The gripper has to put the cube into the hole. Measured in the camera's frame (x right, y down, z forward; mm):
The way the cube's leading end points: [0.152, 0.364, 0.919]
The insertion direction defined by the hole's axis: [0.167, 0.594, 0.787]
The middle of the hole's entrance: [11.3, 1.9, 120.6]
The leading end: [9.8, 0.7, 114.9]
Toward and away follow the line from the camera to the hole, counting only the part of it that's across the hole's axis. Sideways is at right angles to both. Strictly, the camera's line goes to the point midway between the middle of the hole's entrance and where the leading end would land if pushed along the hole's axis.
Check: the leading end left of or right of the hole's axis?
left

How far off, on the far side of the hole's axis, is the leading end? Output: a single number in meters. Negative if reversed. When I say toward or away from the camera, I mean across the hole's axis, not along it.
-0.0024

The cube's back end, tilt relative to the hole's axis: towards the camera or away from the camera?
towards
